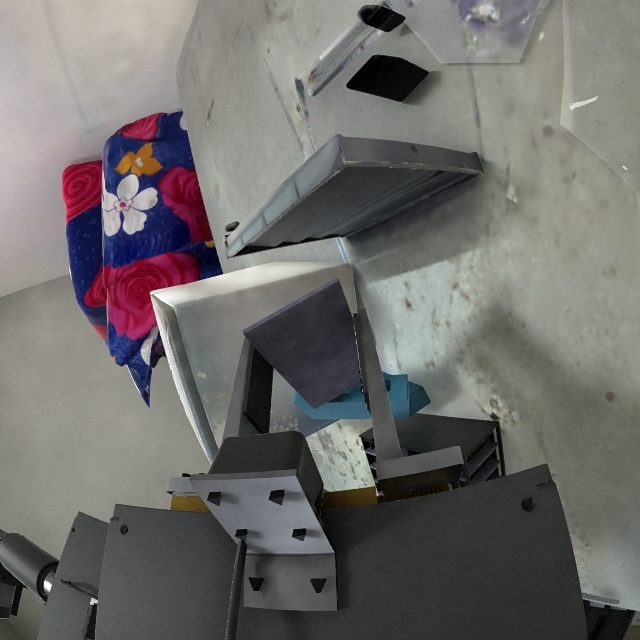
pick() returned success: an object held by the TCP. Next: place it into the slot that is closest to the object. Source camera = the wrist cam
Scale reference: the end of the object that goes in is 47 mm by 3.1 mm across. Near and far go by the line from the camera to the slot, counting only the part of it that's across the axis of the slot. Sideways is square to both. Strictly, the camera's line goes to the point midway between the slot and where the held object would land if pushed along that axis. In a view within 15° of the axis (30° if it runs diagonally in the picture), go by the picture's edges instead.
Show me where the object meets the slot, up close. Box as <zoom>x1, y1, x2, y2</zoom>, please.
<zoom>280, 300, 430, 450</zoom>
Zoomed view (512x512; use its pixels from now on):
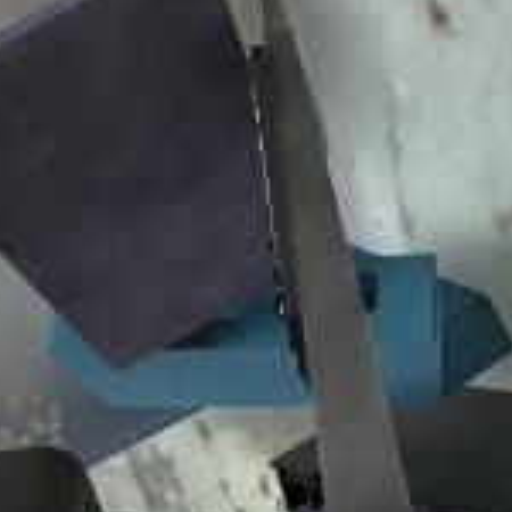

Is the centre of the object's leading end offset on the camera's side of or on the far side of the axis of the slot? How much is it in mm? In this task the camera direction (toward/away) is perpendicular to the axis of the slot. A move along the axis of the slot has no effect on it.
0 mm

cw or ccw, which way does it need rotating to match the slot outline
cw

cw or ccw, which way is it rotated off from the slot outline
ccw

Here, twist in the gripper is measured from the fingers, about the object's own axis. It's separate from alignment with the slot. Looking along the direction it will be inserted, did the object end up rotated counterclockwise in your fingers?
Yes

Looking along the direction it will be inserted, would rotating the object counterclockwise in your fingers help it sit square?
No

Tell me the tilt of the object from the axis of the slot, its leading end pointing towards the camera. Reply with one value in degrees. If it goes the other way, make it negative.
1

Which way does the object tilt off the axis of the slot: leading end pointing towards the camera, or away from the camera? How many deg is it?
1° towards

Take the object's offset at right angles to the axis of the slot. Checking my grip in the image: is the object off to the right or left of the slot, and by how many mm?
Left, 8 mm

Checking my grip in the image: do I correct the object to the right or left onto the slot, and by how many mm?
Right, 8 mm

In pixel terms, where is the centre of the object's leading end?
(214, 314)

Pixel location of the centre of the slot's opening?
(249, 297)

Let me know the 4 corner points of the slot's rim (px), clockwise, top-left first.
(128, 281), (377, 272), (378, 311), (125, 318)

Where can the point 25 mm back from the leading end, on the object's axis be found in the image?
(186, 269)

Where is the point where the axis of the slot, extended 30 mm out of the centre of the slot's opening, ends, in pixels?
(221, 242)

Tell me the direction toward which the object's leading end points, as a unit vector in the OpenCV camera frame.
[0.26, 0.52, 0.81]

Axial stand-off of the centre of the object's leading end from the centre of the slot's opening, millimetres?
2 mm

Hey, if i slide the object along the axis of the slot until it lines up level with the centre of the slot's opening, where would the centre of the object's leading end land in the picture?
(215, 317)
